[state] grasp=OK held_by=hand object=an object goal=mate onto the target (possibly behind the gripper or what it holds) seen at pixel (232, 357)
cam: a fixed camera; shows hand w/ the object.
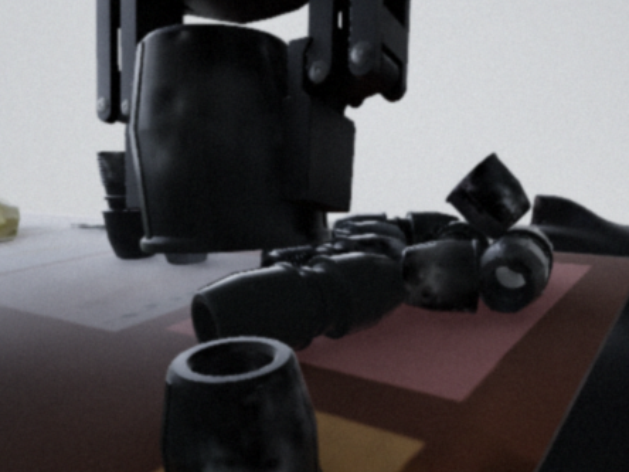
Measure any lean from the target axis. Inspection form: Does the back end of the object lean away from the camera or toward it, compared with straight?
The back end leans 6° away from the camera.
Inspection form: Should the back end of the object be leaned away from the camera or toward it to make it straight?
The back end should be leaned 6° toward the camera.
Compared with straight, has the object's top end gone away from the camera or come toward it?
Away
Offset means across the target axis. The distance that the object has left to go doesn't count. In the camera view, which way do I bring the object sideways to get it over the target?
To the left
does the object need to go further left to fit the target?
yes
